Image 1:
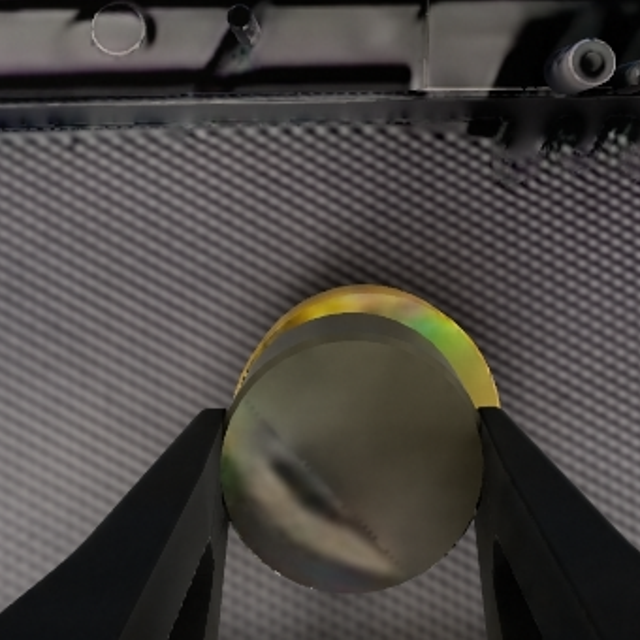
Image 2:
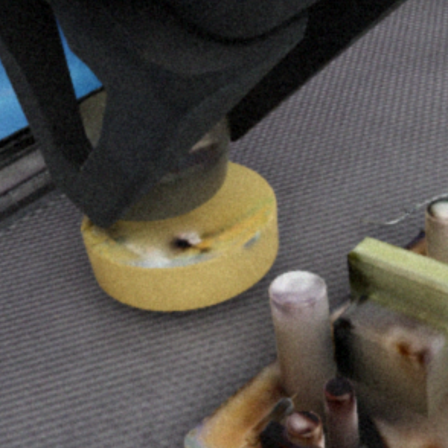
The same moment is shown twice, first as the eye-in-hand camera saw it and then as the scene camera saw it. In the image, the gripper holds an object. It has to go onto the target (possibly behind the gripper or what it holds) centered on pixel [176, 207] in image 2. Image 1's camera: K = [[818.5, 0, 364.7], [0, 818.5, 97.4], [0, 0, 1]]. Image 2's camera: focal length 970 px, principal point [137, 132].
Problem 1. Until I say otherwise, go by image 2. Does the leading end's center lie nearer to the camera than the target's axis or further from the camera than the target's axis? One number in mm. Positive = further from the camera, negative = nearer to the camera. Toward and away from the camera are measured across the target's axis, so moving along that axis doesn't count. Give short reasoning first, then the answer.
Image 2: leading end at [148, 168], target at [176, 207]
Image 1: leading end at [351, 427], target at [367, 430]
Let g be the gap along the axis, d the offset away from image 2's camera, and s the offset to the right in image 2
s ≈ -4.1 mm
In image 2 it looks 8.5 mm out along the axis: 0.84 g + 0.54 d + 0.01 s = 8.5
In image 1 it looks -0.7 mm out along the axis: 0.3 g - 0.65 d + 0.7 s = -0.7
Solving: g = 9.5 mm, d = 1.0 mm
So: 1.0

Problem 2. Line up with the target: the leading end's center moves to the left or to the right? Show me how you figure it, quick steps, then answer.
Leading end at [148, 168], target at [176, 207]
Gap along the axis ≈ 9.4 mm
Pushed straight on, it lands at [156, 208]
Its miss has a component of 20.6 px to the left
Scale that way ≈ 5.02 px/mm
Offset = 20.6 / 5.02 = 4.1 mm
So: right

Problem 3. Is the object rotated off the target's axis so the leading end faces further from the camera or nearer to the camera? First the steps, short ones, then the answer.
If it were straight, the object would be seen about 60° from end-on
It's seen about 52° from end-on
Its tail end leans 60 - 52 = 8° nearer to the camera, so its leading end points further from the camera
So: further

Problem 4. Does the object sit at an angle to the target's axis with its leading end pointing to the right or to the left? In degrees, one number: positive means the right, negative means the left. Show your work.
Leading end at [148, 168]
10 mm back along its center line: [144, 127]
If it were straight, that would be at [139, 124]
The difference has a component of 4.0 px to the right
At about 5.27 px/mm, that's 4.0 / 5.27 = 0.8 mm
Its tail end leans asin(0.8 / 10) = 5° that way, so its leading end points to the left
So: -5

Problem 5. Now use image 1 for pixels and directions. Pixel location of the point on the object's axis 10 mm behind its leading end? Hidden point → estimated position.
[352, 467]

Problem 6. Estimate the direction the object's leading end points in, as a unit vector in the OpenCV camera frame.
[-0.03, -0.08, 1.00]

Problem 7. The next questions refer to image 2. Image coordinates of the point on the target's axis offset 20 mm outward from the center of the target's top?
[160, 120]

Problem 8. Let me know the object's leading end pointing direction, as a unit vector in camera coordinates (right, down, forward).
[0.09, 0.80, 0.59]

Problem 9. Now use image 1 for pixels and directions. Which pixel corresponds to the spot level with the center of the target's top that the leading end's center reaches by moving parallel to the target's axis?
[348, 406]

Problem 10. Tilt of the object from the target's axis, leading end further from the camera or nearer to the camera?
nearer
